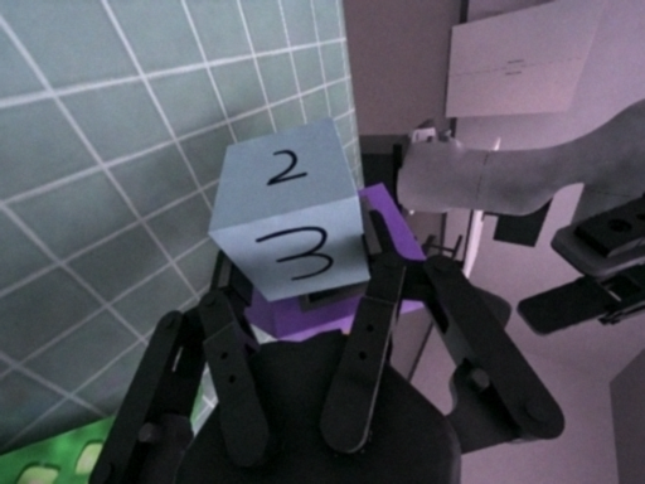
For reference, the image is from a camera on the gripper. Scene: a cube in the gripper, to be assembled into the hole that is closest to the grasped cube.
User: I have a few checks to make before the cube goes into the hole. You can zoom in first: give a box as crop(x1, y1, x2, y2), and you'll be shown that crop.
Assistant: crop(230, 100, 490, 360)
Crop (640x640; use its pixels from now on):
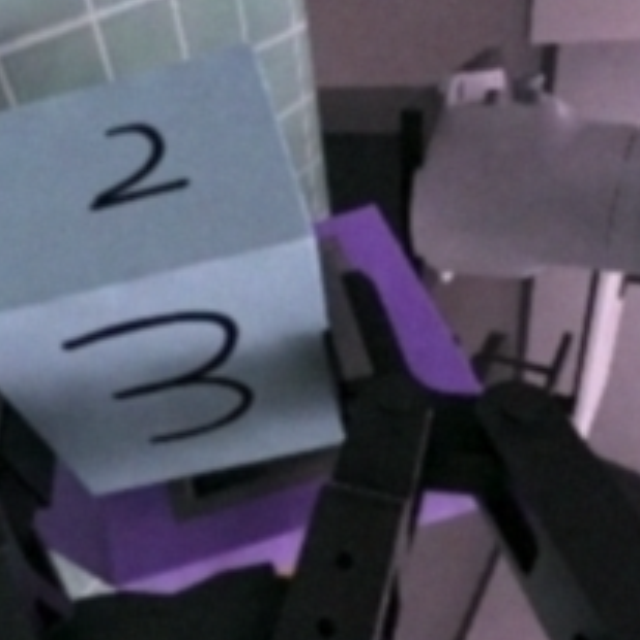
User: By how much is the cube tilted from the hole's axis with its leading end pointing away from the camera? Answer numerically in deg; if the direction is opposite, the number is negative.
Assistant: -6
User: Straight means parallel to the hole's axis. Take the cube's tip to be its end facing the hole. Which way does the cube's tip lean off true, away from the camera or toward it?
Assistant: Toward
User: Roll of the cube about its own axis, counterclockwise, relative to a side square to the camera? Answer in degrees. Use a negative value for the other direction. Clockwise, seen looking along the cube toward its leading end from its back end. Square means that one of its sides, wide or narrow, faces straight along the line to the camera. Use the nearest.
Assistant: -12
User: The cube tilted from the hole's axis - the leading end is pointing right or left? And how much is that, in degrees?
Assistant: 0 degrees
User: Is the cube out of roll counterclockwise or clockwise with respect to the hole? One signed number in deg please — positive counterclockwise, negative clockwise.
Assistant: -7
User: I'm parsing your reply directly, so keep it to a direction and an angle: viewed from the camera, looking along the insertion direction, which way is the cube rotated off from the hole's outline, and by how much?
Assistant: clockwise 7°
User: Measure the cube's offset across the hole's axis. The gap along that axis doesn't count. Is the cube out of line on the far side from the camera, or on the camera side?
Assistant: On the camera side, 6 mm.
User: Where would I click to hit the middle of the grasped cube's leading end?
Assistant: (203, 361)
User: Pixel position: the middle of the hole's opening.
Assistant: (264, 362)
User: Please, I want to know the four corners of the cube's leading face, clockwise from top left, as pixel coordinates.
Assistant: (96, 300), (292, 252), (344, 443), (93, 497)
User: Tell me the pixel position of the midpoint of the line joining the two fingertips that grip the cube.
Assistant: (172, 321)
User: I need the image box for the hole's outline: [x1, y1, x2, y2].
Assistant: [143, 249, 413, 500]
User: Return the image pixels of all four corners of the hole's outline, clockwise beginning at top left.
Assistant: (143, 309), (326, 249), (413, 428), (188, 500)
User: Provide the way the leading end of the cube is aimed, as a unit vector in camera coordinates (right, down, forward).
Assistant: [0.21, 0.60, 0.77]
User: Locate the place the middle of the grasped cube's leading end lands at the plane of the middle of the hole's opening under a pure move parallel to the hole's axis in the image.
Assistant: (217, 396)
